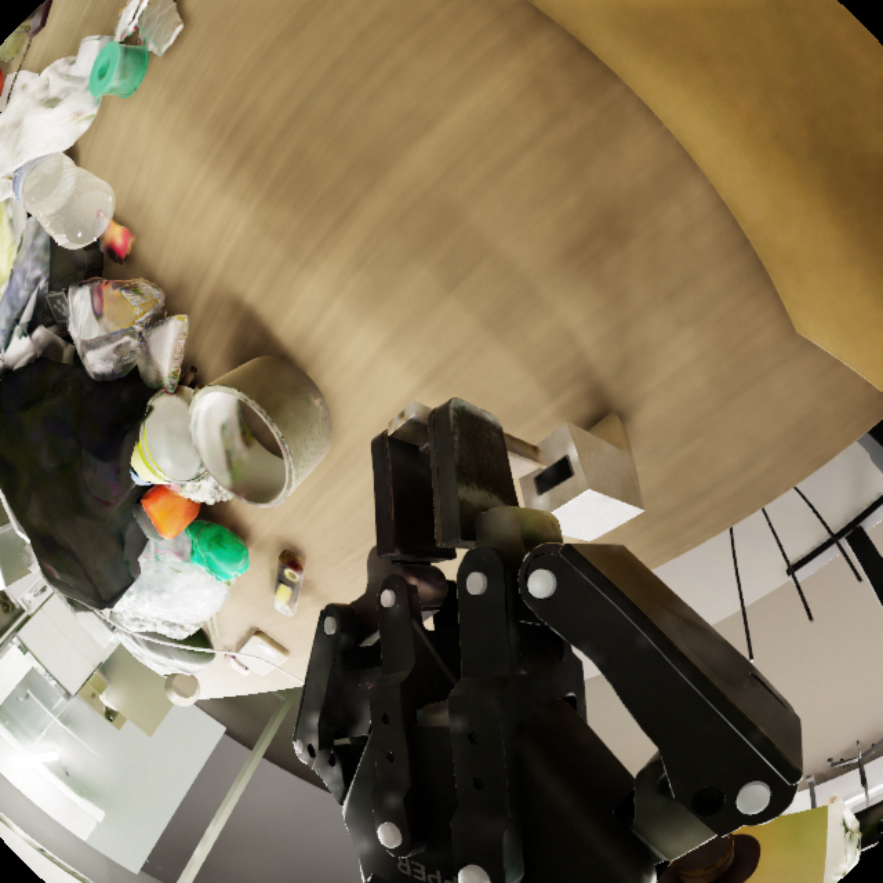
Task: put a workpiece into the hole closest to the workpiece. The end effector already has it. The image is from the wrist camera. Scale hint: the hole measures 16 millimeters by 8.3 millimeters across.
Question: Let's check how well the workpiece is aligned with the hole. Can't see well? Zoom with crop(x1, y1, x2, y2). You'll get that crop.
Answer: crop(370, 330, 600, 560)
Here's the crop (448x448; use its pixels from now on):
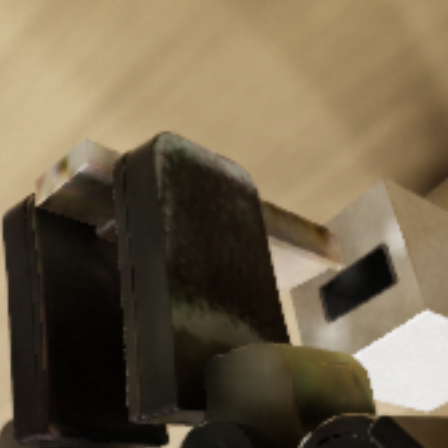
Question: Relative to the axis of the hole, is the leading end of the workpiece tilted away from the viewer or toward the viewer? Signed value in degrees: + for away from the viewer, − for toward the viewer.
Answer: 7
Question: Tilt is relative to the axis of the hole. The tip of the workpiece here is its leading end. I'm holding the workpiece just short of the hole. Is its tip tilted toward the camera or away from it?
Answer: Away from the camera.
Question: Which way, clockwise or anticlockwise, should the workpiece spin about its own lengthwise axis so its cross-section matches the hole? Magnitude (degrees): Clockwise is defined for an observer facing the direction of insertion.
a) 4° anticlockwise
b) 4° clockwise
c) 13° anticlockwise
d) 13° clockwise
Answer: a
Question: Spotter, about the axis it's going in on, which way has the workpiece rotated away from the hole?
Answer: Clockwise
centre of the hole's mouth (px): (356, 285)
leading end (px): (307, 266)
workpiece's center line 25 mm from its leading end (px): (209, 229)
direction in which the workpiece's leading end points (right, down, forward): [0.75, 0.27, 0.60]
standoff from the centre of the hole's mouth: 0.013 m
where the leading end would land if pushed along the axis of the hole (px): (356, 284)
